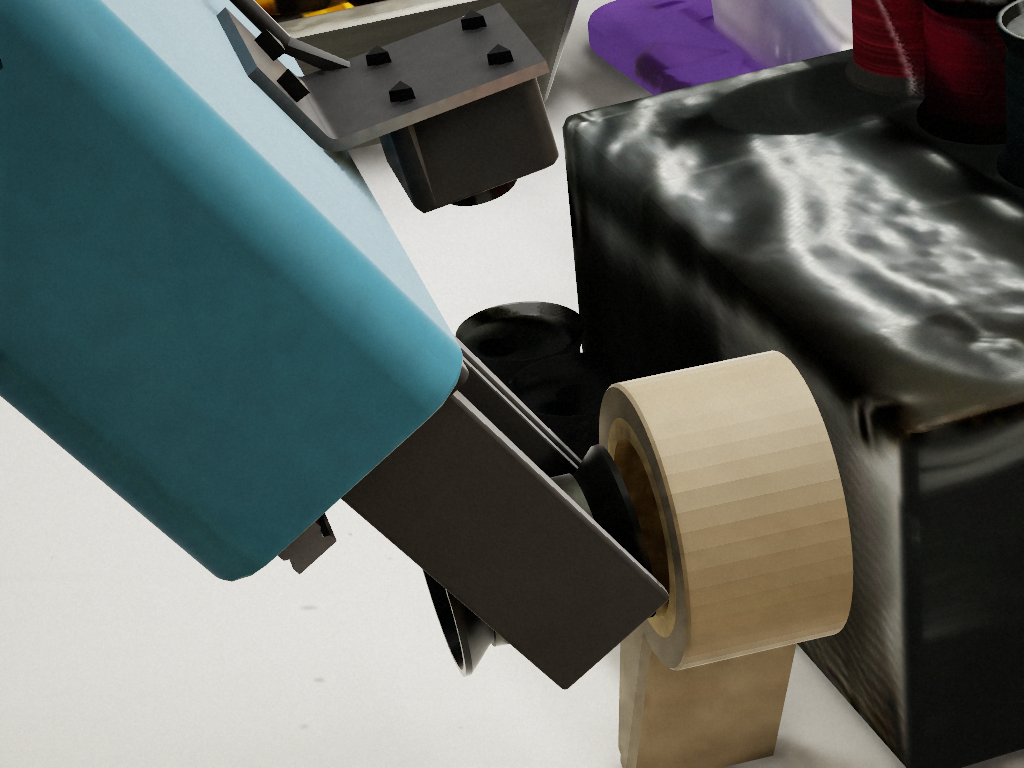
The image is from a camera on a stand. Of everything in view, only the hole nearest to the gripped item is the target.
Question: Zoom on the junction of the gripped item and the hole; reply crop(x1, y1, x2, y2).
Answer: crop(360, 290, 740, 670)
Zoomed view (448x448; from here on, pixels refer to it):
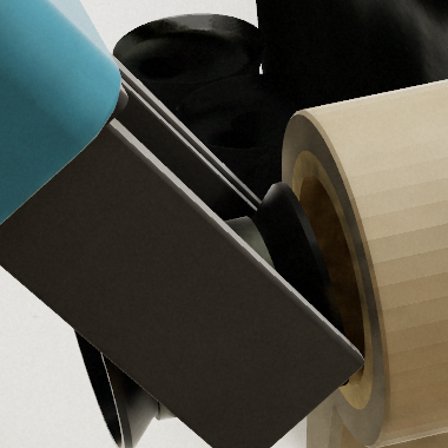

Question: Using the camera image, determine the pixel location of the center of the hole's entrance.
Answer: (331, 280)

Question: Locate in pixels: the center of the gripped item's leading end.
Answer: (312, 283)

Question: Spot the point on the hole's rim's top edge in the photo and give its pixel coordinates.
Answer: (308, 174)

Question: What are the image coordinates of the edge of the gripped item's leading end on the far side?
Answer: (296, 286)

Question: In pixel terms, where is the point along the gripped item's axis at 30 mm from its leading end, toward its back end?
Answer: (117, 344)

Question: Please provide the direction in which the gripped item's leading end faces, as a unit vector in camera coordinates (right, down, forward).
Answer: [0.95, -0.29, 0.14]

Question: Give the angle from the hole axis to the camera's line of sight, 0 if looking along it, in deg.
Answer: 77 degrees

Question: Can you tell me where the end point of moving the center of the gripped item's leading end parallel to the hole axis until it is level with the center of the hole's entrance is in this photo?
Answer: (336, 278)

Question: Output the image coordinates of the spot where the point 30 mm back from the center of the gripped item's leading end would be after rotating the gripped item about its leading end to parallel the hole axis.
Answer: (113, 326)

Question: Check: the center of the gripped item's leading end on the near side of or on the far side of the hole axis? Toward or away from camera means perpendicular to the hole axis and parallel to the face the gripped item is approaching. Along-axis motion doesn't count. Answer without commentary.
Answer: near side

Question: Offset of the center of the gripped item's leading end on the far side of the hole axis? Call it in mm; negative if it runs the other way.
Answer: -3.6

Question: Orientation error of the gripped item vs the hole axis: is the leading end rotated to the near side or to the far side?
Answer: near side

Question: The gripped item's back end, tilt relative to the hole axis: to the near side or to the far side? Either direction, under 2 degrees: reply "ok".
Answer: far side

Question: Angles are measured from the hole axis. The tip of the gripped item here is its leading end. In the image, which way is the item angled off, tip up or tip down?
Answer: Tip up
